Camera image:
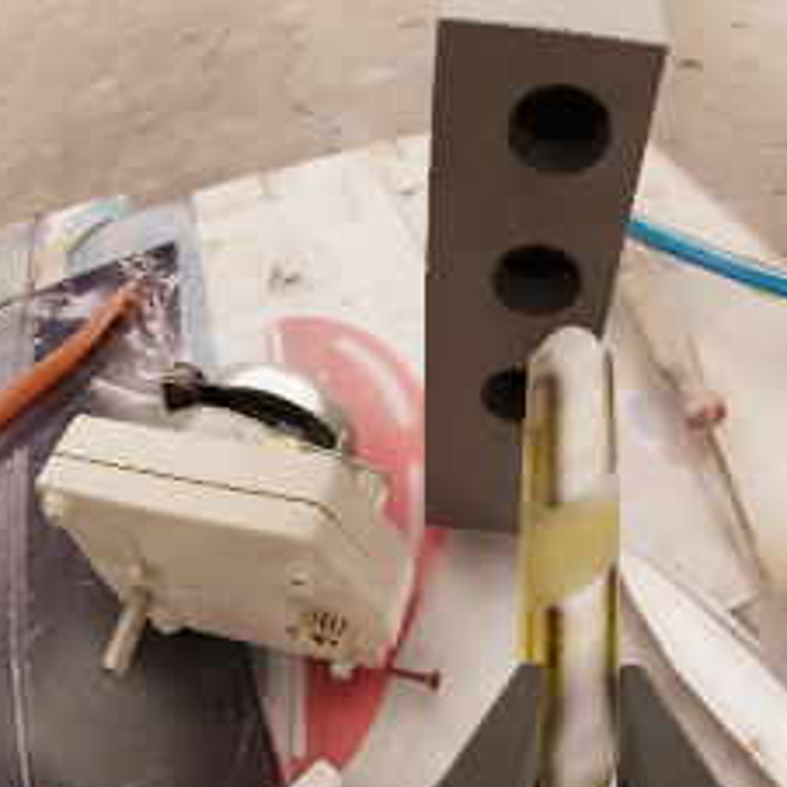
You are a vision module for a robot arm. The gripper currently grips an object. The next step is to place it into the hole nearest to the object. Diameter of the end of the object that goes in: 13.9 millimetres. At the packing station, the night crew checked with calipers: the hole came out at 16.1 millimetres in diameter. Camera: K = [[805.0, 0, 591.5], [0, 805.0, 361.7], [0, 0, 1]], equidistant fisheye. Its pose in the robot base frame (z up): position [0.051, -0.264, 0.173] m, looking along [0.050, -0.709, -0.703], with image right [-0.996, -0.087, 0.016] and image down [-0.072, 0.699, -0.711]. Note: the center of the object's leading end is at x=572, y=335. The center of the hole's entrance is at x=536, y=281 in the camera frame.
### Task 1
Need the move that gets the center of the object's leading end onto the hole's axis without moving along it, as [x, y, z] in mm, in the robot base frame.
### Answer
[6.3, 0.7, -0.1]
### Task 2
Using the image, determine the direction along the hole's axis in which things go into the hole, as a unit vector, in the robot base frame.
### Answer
[0.10, -0.99, 0.00]
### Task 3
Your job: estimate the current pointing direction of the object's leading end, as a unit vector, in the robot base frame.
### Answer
[0.09, -0.96, 0.28]
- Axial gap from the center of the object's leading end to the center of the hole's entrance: 14.1 mm
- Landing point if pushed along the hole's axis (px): x=573, y=281
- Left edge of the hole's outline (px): x=490, y=280
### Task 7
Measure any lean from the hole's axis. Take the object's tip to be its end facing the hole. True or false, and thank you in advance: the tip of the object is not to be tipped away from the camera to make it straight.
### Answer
False
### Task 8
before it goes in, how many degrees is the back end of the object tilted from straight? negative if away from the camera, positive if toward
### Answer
-16°
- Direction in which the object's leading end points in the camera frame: [0.00, -0.87, 0.49]
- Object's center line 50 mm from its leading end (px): x=570, y=647
